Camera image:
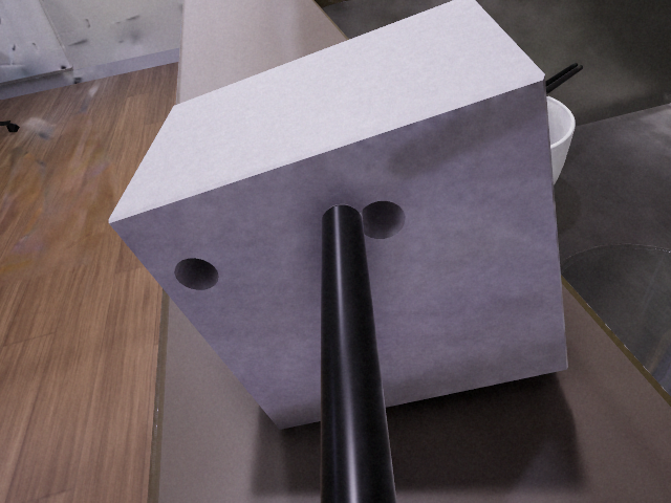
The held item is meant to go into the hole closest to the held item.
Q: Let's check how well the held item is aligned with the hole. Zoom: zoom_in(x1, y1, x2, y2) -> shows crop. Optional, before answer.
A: zoom_in(100, 20, 500, 420)
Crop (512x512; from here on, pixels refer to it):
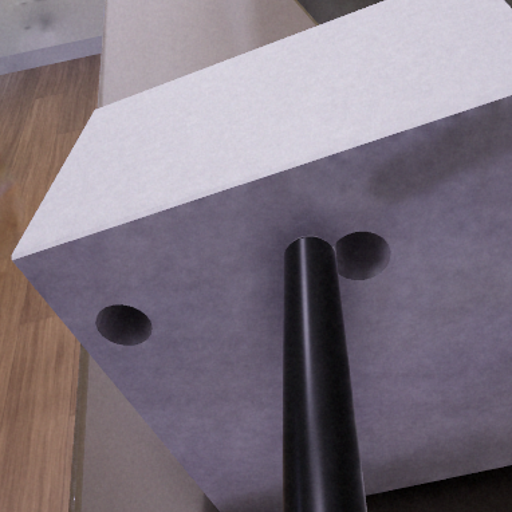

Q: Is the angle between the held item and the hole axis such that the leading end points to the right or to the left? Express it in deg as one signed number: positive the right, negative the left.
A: 0

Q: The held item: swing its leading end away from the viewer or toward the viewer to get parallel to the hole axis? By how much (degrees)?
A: away, 3°

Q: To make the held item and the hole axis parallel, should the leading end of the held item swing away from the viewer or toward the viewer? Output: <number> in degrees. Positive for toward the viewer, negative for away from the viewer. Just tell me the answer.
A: -3

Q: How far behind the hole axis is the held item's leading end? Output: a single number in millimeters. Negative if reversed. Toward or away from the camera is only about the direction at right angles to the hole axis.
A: -4.5

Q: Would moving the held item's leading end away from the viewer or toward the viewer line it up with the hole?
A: away
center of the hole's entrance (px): (360, 256)
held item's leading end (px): (309, 251)
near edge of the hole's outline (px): (358, 231)
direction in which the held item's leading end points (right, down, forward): [-0.03, -0.68, 0.74]
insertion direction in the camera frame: [-0.02, -0.64, 0.76]
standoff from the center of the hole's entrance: 4.4 mm
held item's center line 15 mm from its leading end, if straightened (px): (314, 379)
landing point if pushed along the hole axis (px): (307, 223)
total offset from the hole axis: 6.4 mm
